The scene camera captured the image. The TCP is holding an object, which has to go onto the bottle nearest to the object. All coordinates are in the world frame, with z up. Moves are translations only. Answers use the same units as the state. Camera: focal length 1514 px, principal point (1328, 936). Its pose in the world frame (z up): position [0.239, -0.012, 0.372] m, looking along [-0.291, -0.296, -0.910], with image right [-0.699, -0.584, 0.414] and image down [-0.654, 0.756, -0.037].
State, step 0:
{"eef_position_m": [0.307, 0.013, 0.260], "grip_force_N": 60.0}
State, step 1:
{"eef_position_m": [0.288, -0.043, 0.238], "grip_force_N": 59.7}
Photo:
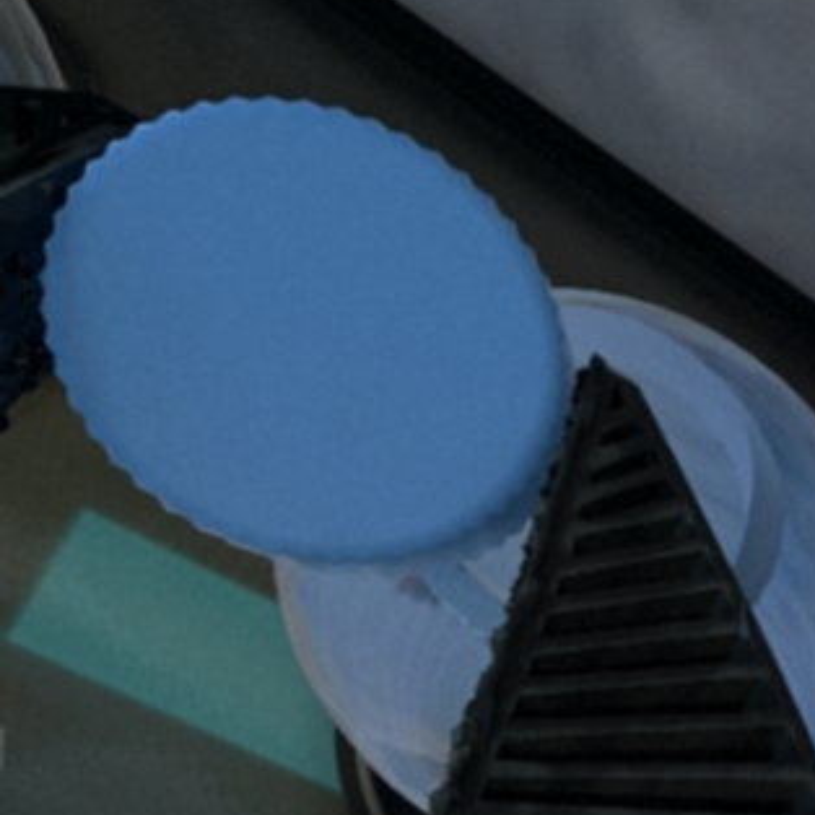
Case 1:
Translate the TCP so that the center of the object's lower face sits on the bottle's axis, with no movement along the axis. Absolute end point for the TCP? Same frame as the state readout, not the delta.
[0.275, -0.052, 0.238]
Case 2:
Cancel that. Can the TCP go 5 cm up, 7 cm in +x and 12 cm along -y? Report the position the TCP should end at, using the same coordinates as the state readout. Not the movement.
[0.358, -0.163, 0.288]
